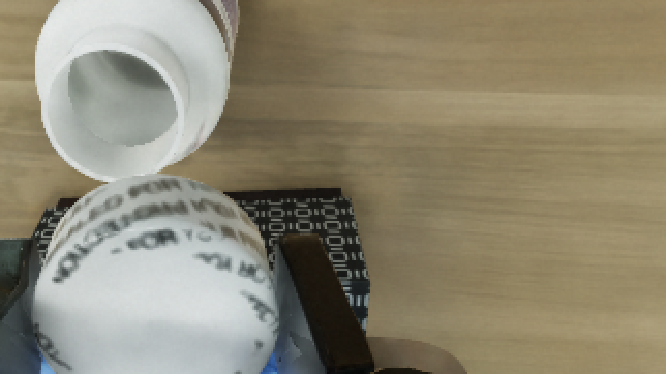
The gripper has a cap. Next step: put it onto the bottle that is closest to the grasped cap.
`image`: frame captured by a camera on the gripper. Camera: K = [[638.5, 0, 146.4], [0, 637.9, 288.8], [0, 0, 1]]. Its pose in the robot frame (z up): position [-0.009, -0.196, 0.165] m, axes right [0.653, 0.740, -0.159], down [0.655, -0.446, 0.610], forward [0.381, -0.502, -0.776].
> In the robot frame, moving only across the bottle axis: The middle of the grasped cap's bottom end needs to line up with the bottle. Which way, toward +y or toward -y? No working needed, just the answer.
-y
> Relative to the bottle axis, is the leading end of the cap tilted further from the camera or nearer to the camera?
further
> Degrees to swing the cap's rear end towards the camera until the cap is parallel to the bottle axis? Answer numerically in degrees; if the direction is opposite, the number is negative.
-4
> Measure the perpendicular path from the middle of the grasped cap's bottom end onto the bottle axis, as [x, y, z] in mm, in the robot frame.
[-18.8, -3.6, 0.0]
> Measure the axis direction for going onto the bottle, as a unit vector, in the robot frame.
[0.00, 0.00, -1.00]
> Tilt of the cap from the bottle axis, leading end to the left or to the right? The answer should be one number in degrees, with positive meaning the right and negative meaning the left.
-7
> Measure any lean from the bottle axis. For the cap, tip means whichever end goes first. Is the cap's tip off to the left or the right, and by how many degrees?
The left, 7°
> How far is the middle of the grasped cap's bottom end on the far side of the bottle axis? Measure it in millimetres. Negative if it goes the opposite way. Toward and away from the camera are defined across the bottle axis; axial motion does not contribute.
6.4
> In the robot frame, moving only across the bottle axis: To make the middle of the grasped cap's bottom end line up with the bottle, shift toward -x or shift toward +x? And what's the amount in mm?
-x, 18.8 mm
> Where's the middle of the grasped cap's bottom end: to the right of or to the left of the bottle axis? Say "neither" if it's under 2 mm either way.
right
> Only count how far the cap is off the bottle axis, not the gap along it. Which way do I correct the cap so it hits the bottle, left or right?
left
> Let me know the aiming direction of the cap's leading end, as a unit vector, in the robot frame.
[-0.07, -0.11, -0.99]
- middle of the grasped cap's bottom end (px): (158, 268)
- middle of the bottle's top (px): (112, 118)
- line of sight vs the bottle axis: 26°
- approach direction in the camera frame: [0.16, -0.61, 0.78]
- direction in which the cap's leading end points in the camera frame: [0.02, -0.60, 0.80]
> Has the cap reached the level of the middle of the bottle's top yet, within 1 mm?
no
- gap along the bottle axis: 35.4 mm
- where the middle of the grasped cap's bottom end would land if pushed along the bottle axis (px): (182, 173)
